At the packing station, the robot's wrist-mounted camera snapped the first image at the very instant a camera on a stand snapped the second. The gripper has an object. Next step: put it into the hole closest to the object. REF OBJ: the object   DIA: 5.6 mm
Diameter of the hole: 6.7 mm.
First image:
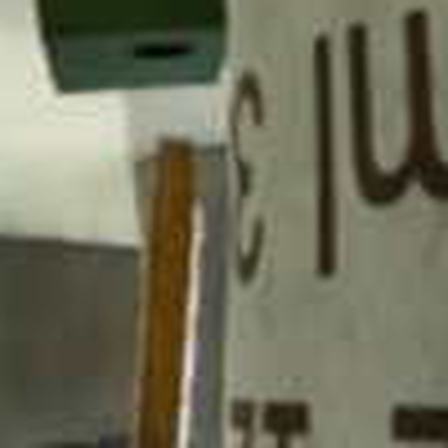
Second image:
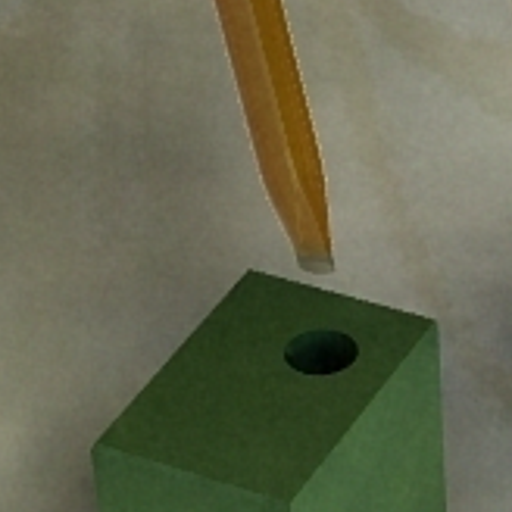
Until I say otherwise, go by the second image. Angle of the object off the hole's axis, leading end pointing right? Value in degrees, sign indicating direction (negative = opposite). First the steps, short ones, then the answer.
Leading end at x=316, y=267
20 mm back along its center line: x=267, y=76
If it were straight, that would be at x=303, y=75
The difference has a component of 36.1 px left
At about 11.92 px/mm, that's 36.1 / 11.92 = 3.0 mm
Its rear end leans asin(3.0 / 20) = 9° that way, so its leading end points right
=> 9
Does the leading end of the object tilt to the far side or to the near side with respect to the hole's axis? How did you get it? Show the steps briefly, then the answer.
If it were straight, the object would be seen about 54° from end-on
It's seen about 56° from end-on
Its rear end leans 56 - 54 = 2° to the far side, so its leading end points to the near side
=> Near side
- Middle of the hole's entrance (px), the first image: x=161, y=50
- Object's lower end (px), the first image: x=176, y=137
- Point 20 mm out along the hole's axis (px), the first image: x=182, y=227
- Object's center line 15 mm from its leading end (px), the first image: x=169, y=271
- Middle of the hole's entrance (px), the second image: x=320, y=352
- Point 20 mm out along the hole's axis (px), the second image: x=307, y=168
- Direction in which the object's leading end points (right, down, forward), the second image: [0.23, 0.82, 0.53]
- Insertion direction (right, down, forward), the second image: [0.08, 0.82, 0.57]
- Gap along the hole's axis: 9.9 mm
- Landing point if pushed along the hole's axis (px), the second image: x=323, y=356
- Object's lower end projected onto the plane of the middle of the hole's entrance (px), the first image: x=165, y=51
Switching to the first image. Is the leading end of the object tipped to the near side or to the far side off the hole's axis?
Near side
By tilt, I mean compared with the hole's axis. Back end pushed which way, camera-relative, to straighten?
Toward the camera.
